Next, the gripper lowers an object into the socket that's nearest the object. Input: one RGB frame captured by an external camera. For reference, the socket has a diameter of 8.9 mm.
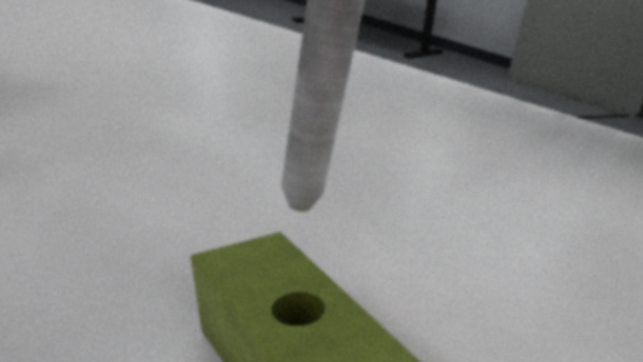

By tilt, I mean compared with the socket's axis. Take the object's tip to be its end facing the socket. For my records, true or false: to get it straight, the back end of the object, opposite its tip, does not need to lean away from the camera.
False
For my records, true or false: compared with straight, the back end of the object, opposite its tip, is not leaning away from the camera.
True
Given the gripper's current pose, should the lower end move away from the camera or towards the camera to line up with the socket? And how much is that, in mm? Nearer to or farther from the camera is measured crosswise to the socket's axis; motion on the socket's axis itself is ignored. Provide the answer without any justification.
away, 0.2 mm
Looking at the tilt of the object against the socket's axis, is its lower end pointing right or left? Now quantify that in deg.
left, 7°
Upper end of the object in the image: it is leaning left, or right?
right
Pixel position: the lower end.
(299, 206)
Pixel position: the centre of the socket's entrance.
(298, 308)
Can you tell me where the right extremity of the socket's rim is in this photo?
(325, 307)
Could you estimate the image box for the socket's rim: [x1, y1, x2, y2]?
[271, 292, 324, 325]
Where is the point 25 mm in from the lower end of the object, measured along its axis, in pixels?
(330, 35)
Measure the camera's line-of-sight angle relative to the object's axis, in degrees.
55°
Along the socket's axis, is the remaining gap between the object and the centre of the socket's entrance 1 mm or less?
no
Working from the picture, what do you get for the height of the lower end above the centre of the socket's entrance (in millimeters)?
20.4 mm
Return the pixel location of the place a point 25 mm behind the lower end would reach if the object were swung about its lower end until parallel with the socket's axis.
(301, 22)
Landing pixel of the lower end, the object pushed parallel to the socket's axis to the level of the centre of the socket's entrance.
(298, 309)
